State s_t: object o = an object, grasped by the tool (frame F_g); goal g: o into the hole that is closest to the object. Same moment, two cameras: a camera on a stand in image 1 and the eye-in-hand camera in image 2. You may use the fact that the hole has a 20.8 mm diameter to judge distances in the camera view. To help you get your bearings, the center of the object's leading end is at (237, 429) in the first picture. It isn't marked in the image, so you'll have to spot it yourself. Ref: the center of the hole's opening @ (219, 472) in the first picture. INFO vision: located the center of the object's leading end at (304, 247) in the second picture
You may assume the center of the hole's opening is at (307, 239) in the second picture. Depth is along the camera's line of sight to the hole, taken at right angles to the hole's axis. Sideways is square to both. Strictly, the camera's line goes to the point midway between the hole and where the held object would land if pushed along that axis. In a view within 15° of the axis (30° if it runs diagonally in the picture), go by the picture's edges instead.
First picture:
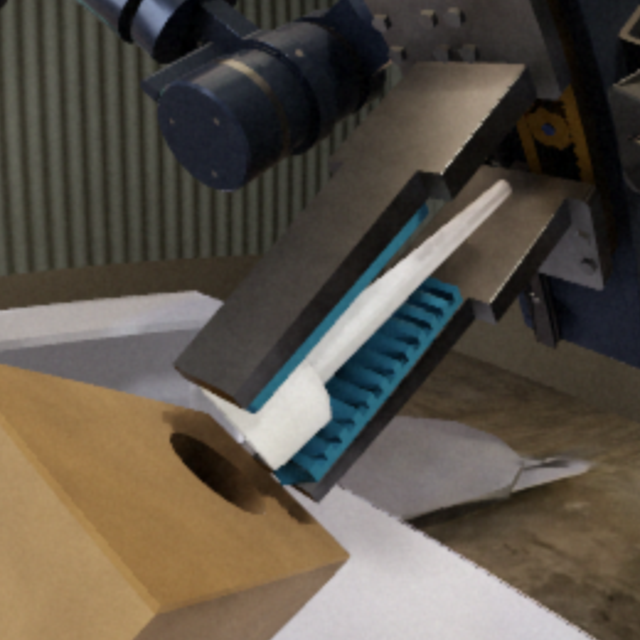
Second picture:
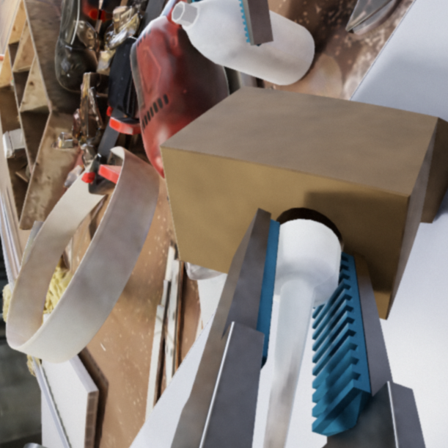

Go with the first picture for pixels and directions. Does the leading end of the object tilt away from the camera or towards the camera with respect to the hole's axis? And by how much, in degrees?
Towards, 13.6°
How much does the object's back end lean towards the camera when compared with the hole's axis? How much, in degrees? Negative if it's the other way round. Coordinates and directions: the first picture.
-13.6
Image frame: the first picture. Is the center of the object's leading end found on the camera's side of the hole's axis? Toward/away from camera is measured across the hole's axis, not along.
No
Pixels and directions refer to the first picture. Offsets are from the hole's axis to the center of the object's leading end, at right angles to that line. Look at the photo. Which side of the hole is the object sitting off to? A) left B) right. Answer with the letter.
A
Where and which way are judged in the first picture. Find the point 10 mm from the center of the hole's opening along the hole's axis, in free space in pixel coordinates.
(255, 428)
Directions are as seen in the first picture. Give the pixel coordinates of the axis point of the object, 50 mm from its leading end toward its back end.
(438, 248)
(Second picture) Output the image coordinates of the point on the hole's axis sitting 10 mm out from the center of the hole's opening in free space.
(294, 260)
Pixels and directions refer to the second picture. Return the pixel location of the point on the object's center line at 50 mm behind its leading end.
(278, 417)
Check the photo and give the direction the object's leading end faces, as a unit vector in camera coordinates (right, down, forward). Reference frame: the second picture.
[0.15, -0.70, 0.70]
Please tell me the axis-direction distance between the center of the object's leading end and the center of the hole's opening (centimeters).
0.73 cm
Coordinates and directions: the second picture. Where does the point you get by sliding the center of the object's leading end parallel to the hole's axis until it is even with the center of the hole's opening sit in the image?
(314, 232)
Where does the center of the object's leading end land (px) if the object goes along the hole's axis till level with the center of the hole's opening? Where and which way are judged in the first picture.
(212, 461)
